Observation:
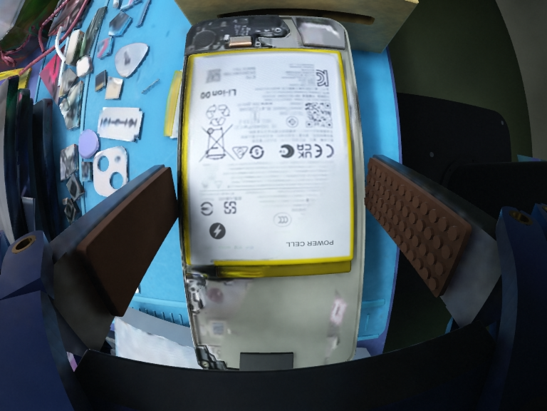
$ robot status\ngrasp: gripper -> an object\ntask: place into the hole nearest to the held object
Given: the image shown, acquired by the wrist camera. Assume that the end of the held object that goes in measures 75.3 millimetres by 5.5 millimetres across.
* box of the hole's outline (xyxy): [218, 8, 374, 24]
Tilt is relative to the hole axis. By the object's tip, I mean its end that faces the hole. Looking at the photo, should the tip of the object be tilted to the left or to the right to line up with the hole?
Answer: To the right.
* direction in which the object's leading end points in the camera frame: [-0.02, -1.00, -0.04]
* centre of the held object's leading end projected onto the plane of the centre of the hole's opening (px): [267, 10]
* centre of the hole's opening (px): [296, 13]
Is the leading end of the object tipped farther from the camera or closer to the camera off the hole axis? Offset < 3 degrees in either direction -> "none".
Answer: farther
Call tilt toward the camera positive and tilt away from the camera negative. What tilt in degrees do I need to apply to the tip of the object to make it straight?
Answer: +4°
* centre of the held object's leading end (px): [267, 16]
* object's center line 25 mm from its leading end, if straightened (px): [265, 59]
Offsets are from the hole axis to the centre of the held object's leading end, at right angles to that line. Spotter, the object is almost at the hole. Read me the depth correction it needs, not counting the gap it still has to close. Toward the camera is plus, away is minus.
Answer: -2.7 mm
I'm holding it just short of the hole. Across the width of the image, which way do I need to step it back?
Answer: To the right.
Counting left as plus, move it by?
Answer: -13.9 mm
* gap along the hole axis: 4.7 mm
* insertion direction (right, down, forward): [0.02, -0.99, -0.11]
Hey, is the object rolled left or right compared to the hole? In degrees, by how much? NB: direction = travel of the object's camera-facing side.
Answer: 5 degrees right
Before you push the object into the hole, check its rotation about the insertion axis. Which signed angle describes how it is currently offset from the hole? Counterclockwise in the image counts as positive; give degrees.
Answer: -5°
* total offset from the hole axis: 14.2 mm
